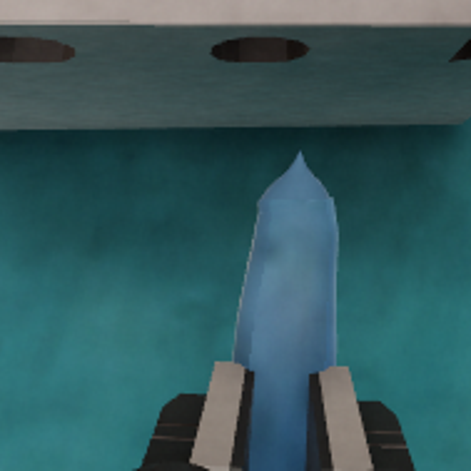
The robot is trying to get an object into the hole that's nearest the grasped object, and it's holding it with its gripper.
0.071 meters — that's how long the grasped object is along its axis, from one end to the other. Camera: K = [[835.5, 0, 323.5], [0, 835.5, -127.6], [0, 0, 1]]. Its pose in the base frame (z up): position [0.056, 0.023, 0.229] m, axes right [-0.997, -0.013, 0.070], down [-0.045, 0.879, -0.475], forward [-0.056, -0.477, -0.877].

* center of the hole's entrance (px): (260, 51)
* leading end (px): (300, 149)
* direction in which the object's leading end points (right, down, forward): [0.07, -0.93, 0.37]
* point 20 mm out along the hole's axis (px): (260, 160)
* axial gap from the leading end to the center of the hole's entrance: 18 mm
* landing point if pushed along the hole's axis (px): (298, 50)
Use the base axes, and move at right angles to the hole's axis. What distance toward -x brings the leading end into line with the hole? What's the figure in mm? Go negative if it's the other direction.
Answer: -7
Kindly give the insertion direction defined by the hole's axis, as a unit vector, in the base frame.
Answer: [0.05, -1.00, 0.00]
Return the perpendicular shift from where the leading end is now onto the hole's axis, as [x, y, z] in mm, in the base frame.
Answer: [7.2, 0.4, 0.3]
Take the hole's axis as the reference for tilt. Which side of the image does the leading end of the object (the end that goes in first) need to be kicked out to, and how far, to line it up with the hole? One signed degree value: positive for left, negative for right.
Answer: 6°
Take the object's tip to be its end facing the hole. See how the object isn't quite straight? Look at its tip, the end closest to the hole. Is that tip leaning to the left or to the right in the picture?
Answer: Right
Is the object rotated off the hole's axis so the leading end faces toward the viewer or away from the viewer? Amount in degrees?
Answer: toward, 7°
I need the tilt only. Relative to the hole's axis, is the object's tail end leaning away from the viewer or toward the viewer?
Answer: away
